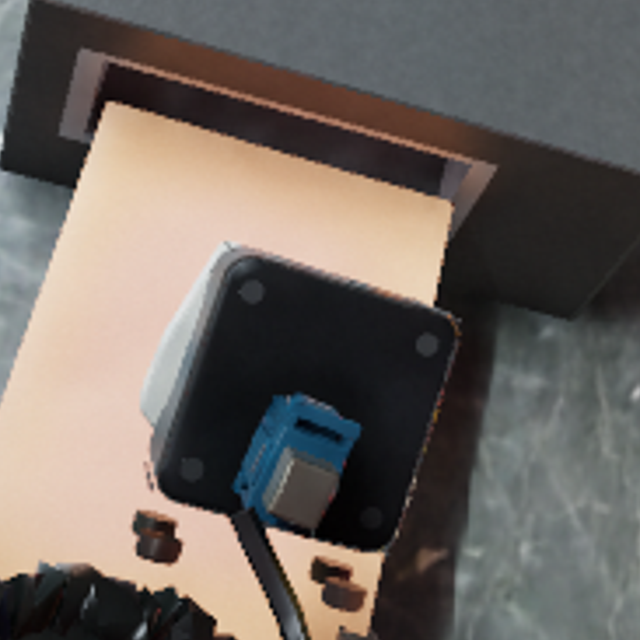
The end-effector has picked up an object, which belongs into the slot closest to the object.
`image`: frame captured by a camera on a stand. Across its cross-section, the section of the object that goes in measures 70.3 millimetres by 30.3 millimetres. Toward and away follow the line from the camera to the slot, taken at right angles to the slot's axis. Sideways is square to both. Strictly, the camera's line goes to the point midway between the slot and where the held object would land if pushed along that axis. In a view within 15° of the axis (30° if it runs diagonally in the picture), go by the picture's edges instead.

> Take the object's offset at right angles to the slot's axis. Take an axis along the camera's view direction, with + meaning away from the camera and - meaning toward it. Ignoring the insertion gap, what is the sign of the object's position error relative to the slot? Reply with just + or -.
+

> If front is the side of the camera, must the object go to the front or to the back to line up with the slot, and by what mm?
To the front, 10 mm.

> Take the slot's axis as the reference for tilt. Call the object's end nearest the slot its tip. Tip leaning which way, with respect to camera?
Away from the camera.

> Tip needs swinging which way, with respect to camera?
Toward the camera.

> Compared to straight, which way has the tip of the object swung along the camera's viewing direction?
Away from the camera
